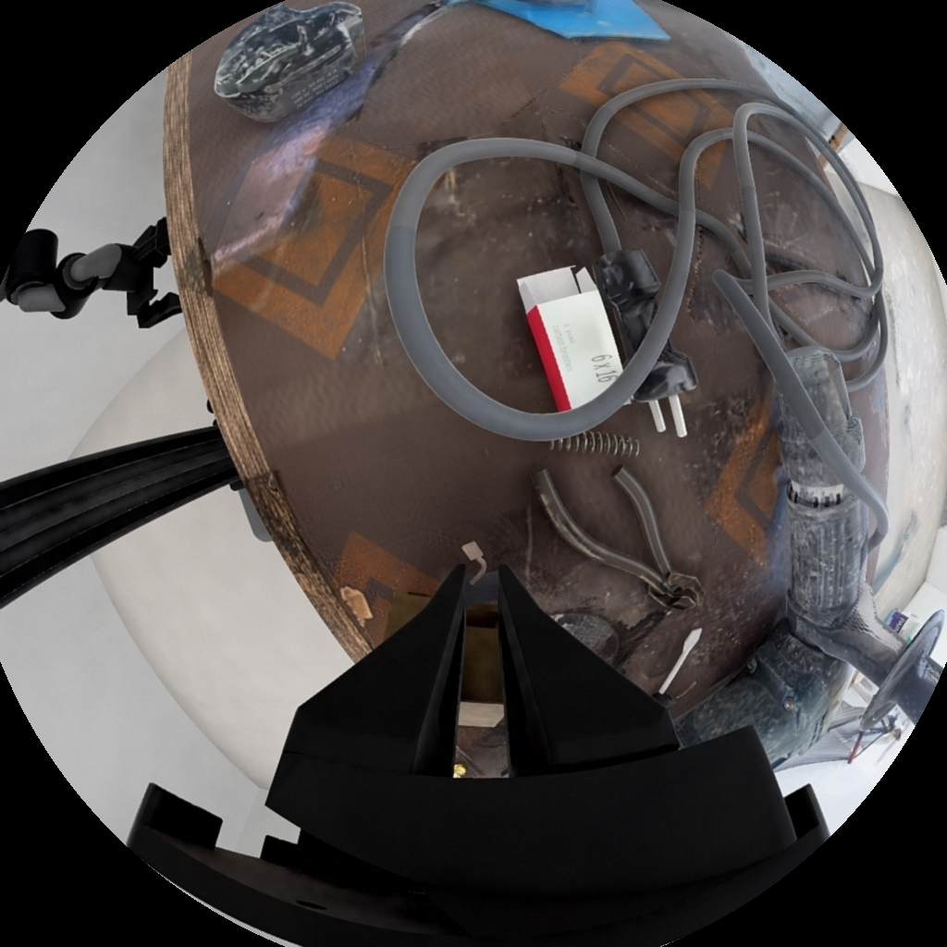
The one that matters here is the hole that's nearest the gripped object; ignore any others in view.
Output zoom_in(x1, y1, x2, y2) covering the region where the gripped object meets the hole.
zoom_in(390, 510, 540, 660)
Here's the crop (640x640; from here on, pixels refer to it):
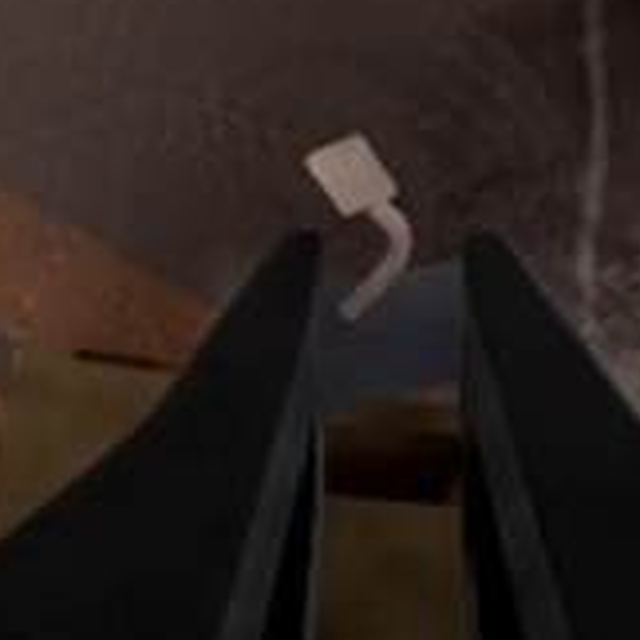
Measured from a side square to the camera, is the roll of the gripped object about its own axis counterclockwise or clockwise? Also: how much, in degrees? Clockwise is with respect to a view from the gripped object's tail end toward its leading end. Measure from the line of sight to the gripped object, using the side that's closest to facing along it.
10° counterclockwise
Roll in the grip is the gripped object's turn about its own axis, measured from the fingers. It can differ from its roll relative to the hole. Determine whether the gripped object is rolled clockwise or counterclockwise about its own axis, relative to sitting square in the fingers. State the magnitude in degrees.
12° counterclockwise
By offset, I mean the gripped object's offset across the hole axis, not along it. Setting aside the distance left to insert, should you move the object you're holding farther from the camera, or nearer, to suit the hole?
Farther
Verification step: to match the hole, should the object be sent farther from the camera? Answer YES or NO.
YES
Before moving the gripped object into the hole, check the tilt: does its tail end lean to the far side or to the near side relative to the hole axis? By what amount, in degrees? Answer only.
6° to the near side
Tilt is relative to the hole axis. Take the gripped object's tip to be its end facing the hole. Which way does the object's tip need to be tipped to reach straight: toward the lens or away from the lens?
Toward the lens, by 6°.
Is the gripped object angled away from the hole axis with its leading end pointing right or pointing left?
Right
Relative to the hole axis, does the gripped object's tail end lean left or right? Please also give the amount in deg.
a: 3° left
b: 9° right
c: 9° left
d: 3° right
c
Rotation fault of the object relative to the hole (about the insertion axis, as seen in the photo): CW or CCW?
CCW
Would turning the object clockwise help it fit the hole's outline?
Yes.
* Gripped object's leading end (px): (391, 370)
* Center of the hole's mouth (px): (385, 463)
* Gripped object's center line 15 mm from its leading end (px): (386, 264)
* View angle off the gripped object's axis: 31°
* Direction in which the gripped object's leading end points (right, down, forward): [0.04, 0.78, 0.63]
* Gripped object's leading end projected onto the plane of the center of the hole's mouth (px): (364, 464)
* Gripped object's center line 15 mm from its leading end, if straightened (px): (423, 255)
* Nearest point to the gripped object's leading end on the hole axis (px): (414, 369)
